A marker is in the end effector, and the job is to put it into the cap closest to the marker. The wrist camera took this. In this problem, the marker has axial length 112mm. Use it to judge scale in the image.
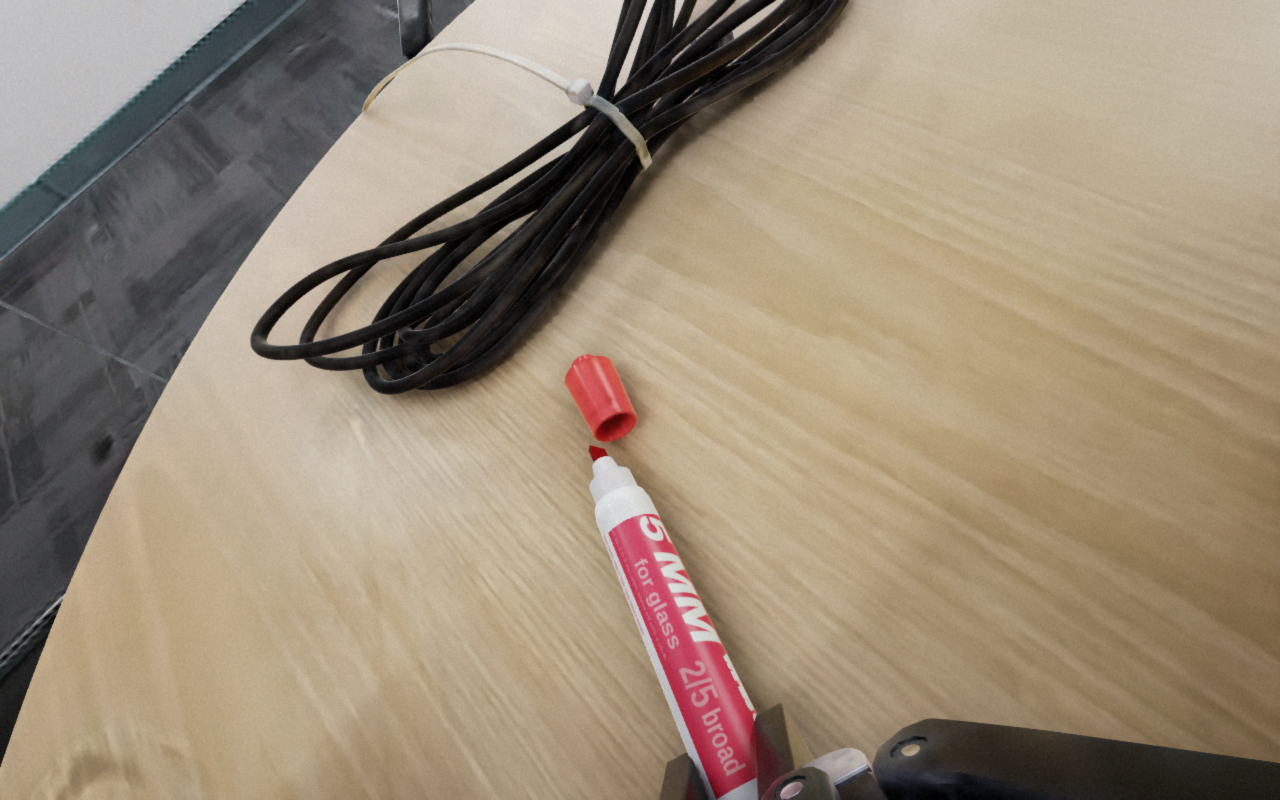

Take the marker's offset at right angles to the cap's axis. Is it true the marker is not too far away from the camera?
Yes
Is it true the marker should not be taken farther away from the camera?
No
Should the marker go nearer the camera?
No
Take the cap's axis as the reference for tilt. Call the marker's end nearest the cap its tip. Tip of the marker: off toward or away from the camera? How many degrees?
Away, 3°
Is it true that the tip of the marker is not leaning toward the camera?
Yes
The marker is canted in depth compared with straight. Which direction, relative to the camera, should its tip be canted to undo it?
Toward the camera
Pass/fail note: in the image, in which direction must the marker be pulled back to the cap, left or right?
Right
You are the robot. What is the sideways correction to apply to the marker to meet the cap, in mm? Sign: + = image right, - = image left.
+9 mm
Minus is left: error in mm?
-9 mm
